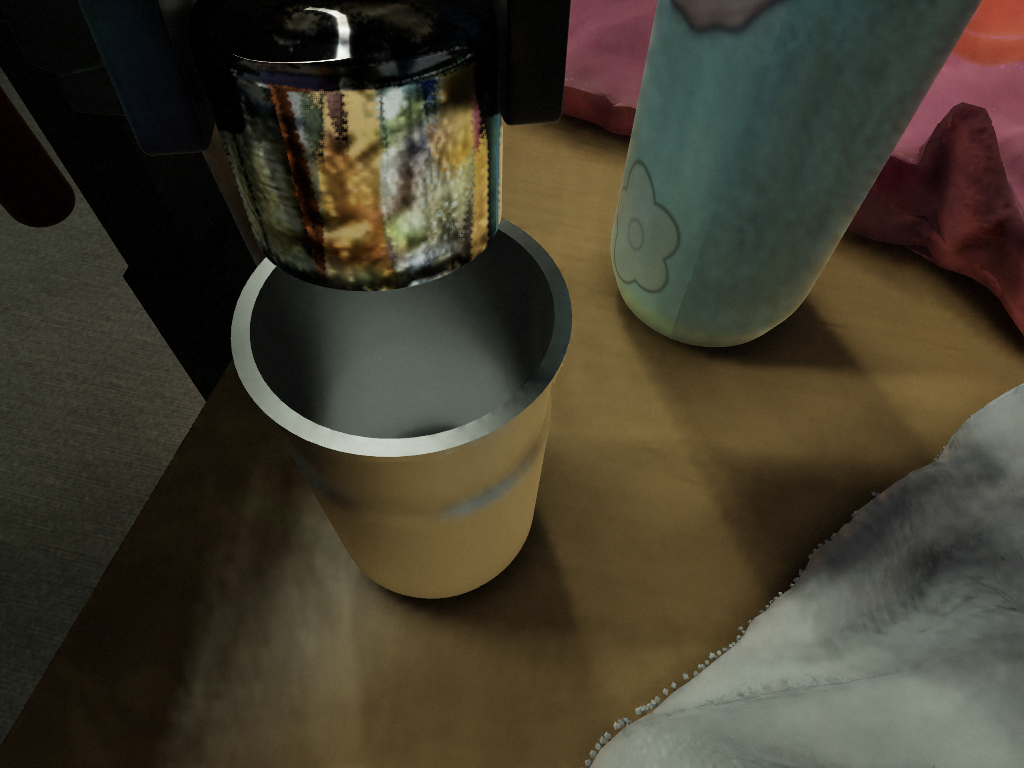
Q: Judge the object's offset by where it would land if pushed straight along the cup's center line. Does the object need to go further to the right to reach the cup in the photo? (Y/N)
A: Y
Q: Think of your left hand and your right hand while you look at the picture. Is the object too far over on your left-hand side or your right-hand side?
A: It's too far over on the left-hand side.
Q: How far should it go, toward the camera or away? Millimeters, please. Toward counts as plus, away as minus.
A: +5 mm
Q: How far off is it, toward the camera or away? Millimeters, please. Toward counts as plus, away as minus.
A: -5 mm
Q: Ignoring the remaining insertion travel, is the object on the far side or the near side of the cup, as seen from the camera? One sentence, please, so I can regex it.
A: It is on the far side.
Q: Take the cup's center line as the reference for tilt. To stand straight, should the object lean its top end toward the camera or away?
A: toward
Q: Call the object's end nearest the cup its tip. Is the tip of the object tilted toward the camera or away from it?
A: toward
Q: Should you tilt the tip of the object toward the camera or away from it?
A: away
